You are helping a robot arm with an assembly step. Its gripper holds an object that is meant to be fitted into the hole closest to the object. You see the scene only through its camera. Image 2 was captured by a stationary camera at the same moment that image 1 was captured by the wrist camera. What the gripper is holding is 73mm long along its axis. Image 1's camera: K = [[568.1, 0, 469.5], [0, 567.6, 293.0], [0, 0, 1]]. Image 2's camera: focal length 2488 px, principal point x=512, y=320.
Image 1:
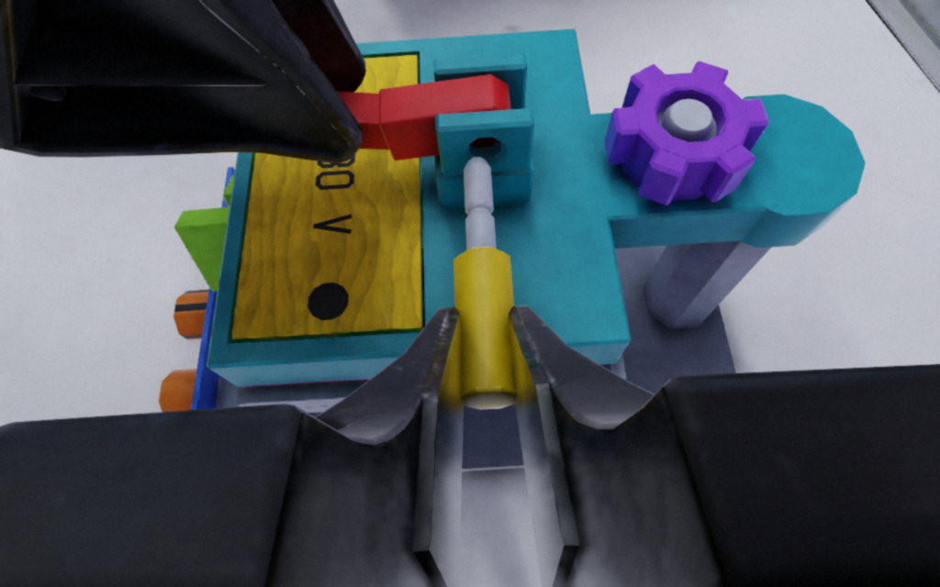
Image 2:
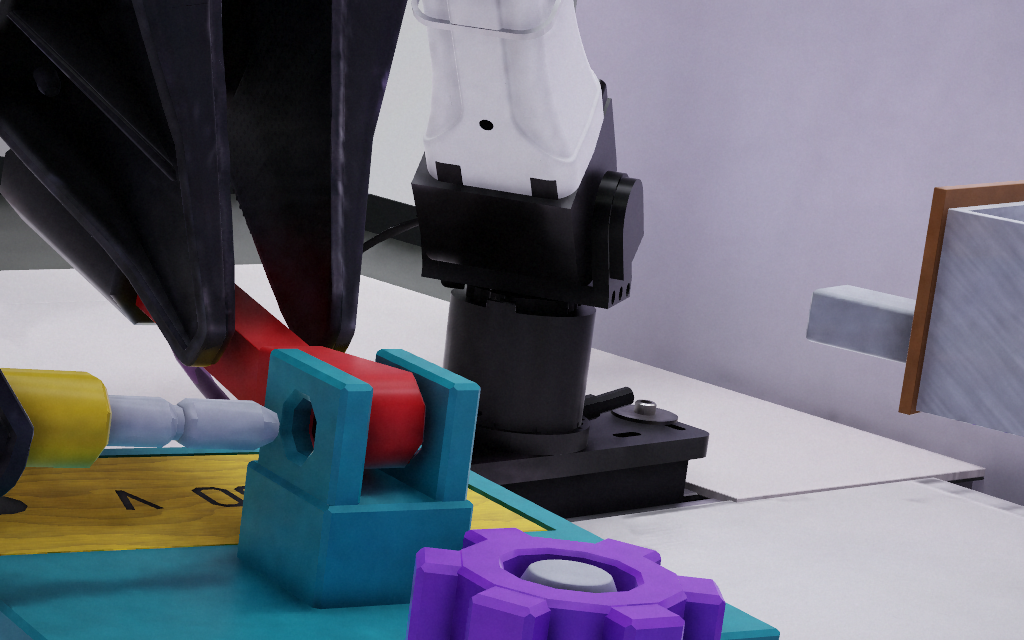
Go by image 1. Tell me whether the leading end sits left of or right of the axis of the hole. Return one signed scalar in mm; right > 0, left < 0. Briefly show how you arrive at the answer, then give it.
Leading end at x=476, y=161, hole at x=485, y=151
Gap along the axis ≈ 3.5 mm
Pushed straight in, it lands at x=476, y=152
Its miss has a component of 9.6 px left
Scale that way ≈ 3.35 px/mm
Offset = 9.6 / 3.35 = 2.9 mm
Answer: -2.9

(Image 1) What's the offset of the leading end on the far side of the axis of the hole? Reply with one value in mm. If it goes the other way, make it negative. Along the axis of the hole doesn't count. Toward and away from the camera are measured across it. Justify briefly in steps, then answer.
Image 1: leading end at x=476, y=161, hole at x=485, y=151
Image 2: leading end at x=273, y=426, hole at x=298, y=427
Let g be the gap along the axis, d the offset away from image 1's camera, and s the offset to the right in image 1
s ≈ -2.9 mm
In image 1 it looks 2.9 mm out along the axis: 0.79 g + 0.62 d + 0.01 s = 2.9
In image 2 it looks -0.4 mm across the axis (down is positive): 0.97 d + 0.25 s = -0.4
Solving: g = 3.4 mm, d = 0.3 mm
Answer: 0.3

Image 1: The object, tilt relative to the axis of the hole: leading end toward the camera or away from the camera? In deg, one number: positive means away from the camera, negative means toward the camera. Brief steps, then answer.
Leading end at x=476, y=161
50 mm back along its center line: x=485, y=314
If it were straight, that would be at x=484, y=318
The difference has a component of 3.4 px toward the camera
At about 1.42 px/mm, that's 3.4 / 1.42 = 2.4 mm
Its back end leans asin(2.4 / 50) = 3° that way, so its leading end points away from the camera
Answer: 3

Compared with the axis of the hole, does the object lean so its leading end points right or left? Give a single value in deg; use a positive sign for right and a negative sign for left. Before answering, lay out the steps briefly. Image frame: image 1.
Leading end at x=476, y=161
50 mm back along its center line: x=485, y=314
If it were straight, that would be at x=484, y=318
The difference has a component of 0.5 px right
At about 3.86 px/mm, that's 0.5 / 3.86 = 0.1 mm
Its back end leans asin(0.1 / 50) = 0° that way
Answer: 0

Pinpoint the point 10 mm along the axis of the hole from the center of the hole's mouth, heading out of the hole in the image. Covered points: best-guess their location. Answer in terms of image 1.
x=487, y=178

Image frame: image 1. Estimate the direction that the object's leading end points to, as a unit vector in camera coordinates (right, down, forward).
[-0.04, -0.89, 0.45]

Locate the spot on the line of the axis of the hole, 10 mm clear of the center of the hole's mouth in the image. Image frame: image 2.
x=246, y=428

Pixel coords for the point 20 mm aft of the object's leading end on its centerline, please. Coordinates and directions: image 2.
x=168, y=422

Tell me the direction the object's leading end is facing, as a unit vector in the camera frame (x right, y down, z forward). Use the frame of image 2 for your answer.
[0.84, 0.05, 0.55]

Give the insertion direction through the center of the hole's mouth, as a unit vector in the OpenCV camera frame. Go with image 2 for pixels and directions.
[0.84, 0.01, 0.54]

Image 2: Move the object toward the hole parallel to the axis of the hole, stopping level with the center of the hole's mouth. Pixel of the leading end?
x=291, y=425

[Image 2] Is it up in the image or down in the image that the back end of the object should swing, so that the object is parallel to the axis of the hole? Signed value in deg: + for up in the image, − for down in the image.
-3

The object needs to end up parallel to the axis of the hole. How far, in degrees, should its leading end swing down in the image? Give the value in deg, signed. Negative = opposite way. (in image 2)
-3

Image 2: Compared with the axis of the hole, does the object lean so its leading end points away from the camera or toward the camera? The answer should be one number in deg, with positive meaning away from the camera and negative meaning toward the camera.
1
